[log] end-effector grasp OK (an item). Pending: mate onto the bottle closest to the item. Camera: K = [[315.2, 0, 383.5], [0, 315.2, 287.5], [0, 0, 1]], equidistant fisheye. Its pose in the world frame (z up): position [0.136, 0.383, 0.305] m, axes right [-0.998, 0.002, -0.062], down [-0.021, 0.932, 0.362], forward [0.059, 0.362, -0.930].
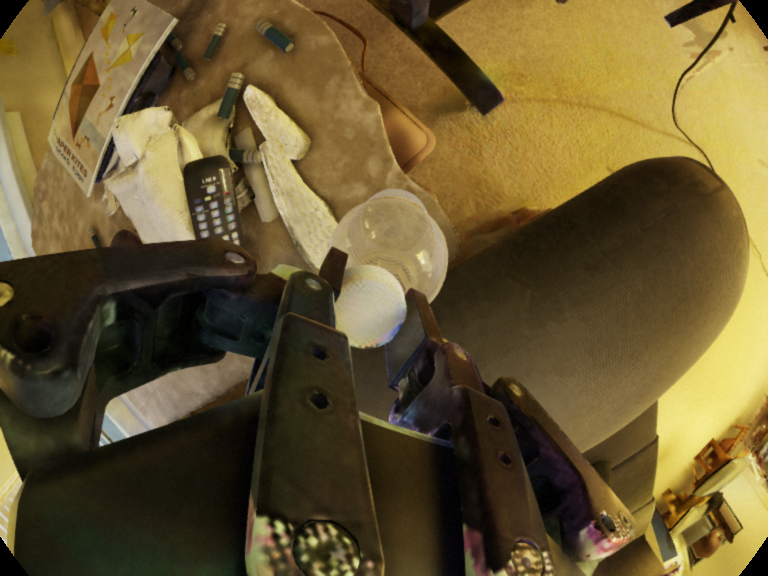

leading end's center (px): [365, 301]
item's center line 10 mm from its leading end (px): [365, 314]
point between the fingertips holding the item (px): [367, 292]
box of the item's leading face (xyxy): [326, 264, 404, 335]
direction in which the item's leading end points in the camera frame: [-0.05, -0.38, 0.92]
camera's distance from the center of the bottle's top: 12.5 cm
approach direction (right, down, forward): [0.06, -0.36, 0.93]
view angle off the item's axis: 25°
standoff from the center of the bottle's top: 9.7 mm
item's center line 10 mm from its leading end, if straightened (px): [361, 313]
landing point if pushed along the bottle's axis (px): [368, 292]
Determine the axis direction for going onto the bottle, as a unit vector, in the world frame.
[0.00, 0.00, -1.00]
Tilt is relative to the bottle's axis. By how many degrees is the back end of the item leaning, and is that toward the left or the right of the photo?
7°, toward the right.
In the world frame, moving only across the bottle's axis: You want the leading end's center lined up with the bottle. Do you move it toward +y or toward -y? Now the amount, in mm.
+y, 0.4 mm
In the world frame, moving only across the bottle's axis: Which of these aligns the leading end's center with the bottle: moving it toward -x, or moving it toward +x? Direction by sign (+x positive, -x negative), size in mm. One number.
-5.2
